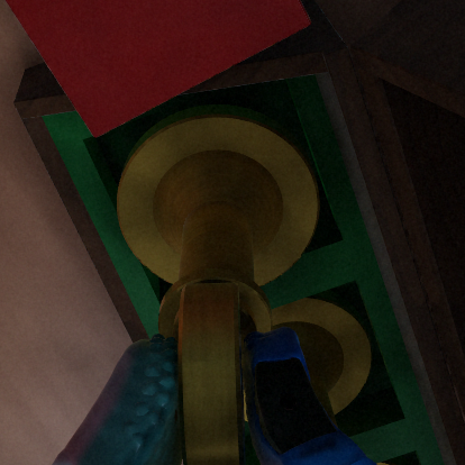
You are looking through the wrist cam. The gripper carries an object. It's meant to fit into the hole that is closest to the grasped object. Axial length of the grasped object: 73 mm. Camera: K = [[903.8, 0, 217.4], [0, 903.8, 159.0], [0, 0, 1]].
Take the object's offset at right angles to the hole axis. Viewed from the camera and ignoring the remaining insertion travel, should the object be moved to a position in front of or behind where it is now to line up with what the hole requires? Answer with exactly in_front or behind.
behind
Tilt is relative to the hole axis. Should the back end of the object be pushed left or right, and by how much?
Right, 5.2°
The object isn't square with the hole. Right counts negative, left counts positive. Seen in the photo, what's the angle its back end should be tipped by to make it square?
-5.2°
